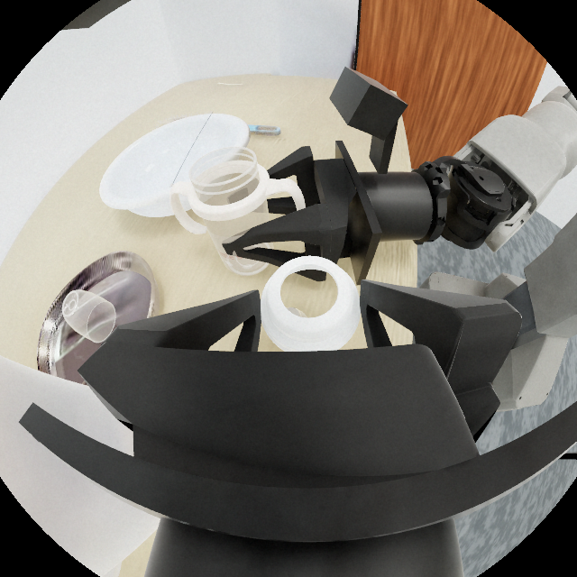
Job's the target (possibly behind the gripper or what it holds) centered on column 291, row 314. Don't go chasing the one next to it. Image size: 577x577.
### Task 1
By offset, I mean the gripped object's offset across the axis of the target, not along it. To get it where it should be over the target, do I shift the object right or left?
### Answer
left
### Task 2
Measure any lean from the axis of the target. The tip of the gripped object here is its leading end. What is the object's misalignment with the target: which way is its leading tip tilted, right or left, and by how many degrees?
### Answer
Right, 4 degrees
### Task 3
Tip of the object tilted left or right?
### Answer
Right
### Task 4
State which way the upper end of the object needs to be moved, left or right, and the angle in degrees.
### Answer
Right, 4 degrees
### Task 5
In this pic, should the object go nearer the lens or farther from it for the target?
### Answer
Farther
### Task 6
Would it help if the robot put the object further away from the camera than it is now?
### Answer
Yes
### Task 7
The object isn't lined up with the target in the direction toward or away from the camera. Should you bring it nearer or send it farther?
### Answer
Farther
